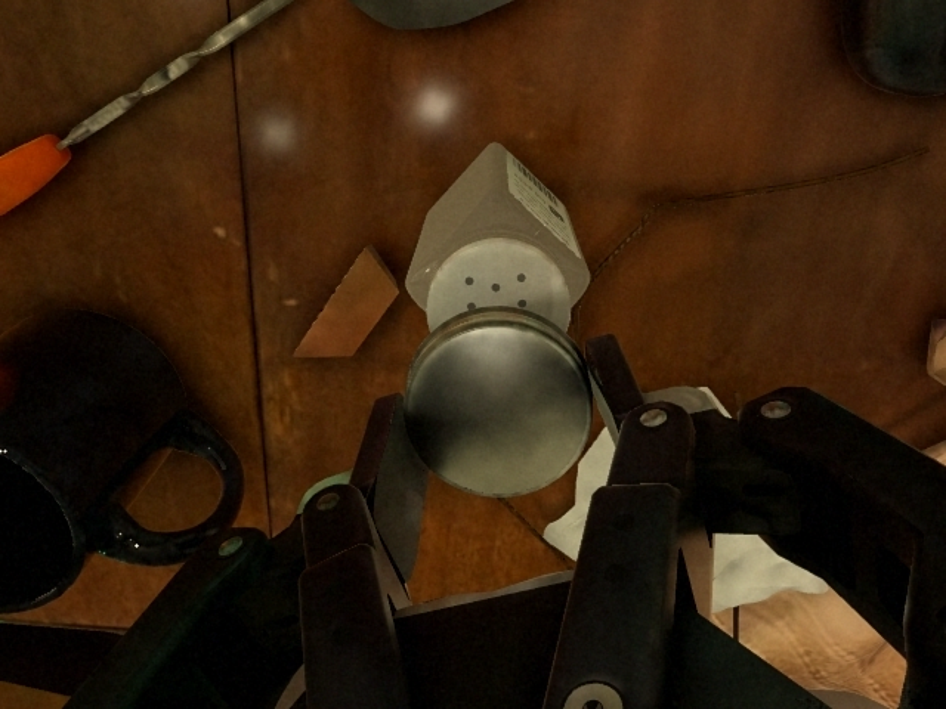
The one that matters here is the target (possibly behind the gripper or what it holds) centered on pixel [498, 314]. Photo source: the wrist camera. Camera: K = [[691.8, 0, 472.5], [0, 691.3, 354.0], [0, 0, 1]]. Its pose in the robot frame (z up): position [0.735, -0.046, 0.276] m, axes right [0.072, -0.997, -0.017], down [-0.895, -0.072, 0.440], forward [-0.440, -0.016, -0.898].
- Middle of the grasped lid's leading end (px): (498, 396)
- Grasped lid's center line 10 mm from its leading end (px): (497, 412)
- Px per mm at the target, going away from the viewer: 3.4
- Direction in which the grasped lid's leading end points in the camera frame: [0.07, -0.31, 0.95]
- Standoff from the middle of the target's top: 27 mm
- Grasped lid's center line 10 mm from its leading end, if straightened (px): (499, 417)
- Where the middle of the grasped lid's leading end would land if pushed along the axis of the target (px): (497, 347)

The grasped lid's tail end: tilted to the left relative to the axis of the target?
Yes

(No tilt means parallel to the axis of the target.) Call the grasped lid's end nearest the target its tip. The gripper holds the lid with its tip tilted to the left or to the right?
The tip is tilted to the right.

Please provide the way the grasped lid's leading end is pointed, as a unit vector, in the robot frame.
[-0.14, -0.06, -0.99]

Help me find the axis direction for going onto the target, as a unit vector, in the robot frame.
[0.00, 0.00, -1.00]

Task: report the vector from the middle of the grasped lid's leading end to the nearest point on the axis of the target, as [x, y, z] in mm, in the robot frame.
[9.9, 0.5, 0.0]

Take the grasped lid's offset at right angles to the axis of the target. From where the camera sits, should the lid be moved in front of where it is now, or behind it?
in front

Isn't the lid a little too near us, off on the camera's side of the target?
No

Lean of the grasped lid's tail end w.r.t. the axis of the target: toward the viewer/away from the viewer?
Toward

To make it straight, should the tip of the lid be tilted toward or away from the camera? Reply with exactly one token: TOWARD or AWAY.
TOWARD
